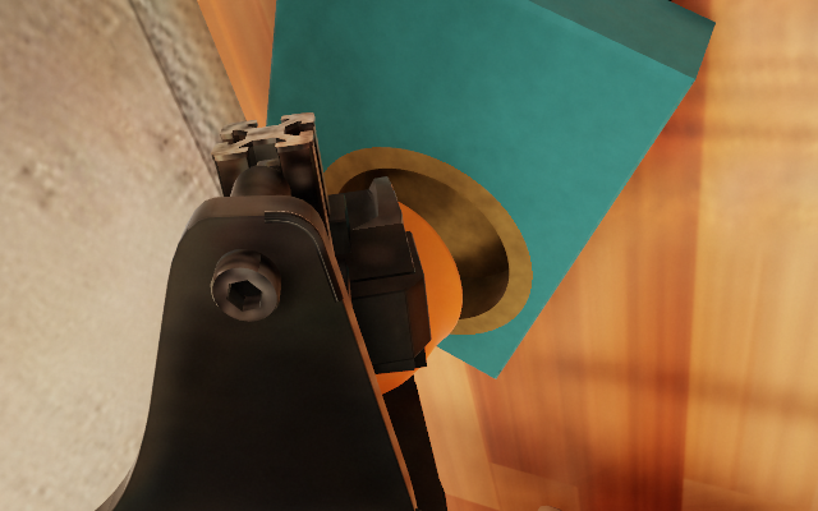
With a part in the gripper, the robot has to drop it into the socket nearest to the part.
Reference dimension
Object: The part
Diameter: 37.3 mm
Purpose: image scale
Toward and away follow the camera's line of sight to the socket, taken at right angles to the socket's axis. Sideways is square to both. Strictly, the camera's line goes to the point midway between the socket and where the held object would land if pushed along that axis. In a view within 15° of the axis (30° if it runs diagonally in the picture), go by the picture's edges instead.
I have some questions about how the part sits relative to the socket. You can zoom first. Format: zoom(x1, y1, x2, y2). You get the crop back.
zoom(250, 110, 600, 460)
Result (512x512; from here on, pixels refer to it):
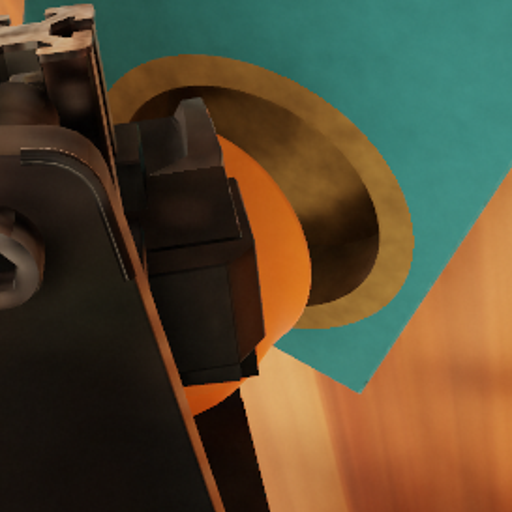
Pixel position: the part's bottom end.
(201, 236)
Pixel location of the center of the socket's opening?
(244, 204)
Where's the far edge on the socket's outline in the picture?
(196, 272)
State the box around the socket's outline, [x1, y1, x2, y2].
[121, 85, 378, 306]
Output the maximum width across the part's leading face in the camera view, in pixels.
254 px
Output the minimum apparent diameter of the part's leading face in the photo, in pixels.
174 px
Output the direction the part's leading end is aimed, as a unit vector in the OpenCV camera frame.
[0.54, -0.45, 0.72]
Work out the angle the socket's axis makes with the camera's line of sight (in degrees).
49°
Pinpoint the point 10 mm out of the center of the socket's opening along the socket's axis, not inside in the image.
(214, 248)
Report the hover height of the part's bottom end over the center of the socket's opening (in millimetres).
7 mm
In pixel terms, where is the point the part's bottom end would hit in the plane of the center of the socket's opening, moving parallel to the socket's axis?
(222, 206)
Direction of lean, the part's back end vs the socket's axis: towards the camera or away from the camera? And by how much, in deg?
Towards, 7°
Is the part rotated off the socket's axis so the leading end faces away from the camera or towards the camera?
Away
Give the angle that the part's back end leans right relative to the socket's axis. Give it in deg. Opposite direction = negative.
-11
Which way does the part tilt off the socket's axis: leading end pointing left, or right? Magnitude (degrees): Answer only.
Right, 11°
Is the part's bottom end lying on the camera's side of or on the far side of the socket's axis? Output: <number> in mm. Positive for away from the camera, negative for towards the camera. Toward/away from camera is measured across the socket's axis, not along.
3
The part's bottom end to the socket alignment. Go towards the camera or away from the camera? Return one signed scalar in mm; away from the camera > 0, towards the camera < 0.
-3
